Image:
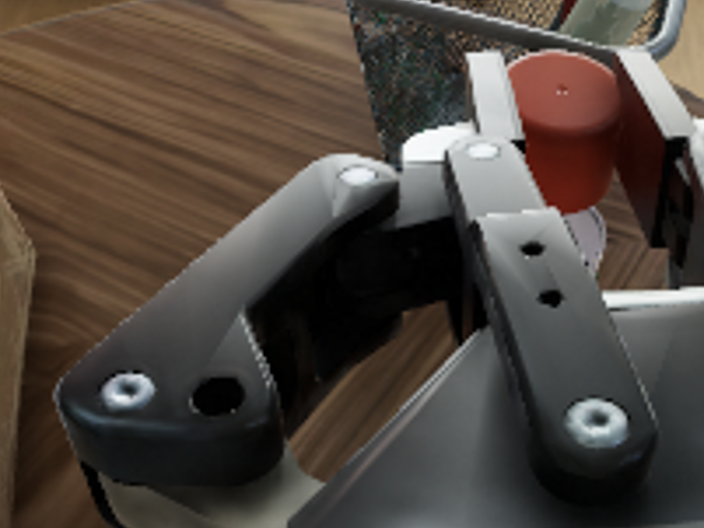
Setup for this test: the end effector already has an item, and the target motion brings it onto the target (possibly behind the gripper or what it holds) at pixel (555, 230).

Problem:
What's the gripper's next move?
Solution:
Tilt the item's rear end 4° toward the viewer, pivoting on its lower end. Move the item 4.2 mm to the right. Then slide it straight on.
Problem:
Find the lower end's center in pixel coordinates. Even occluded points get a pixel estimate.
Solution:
(549, 168)
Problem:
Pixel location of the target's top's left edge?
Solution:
(504, 218)
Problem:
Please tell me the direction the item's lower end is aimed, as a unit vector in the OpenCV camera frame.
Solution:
[0.01, 0.73, 0.68]
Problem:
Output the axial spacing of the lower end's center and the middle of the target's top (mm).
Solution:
20.1 mm
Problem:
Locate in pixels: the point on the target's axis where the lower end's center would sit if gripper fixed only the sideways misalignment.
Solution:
(569, 173)
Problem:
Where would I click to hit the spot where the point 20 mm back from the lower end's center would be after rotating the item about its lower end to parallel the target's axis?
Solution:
(563, 101)
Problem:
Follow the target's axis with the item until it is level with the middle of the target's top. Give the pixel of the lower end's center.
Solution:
(537, 226)
